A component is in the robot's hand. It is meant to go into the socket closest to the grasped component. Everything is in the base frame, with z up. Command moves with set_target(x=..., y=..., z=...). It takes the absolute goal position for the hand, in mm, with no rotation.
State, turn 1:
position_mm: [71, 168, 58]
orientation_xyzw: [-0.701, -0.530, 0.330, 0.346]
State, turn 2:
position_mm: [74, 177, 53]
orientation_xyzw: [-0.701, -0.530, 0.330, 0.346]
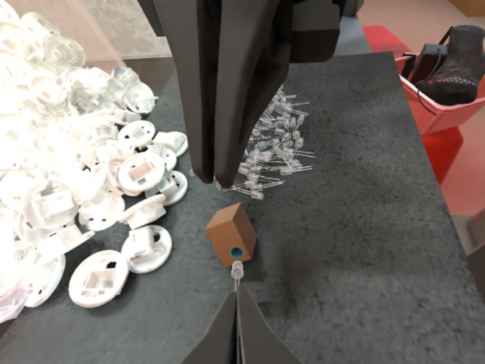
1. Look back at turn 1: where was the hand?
[71, 168, 58]
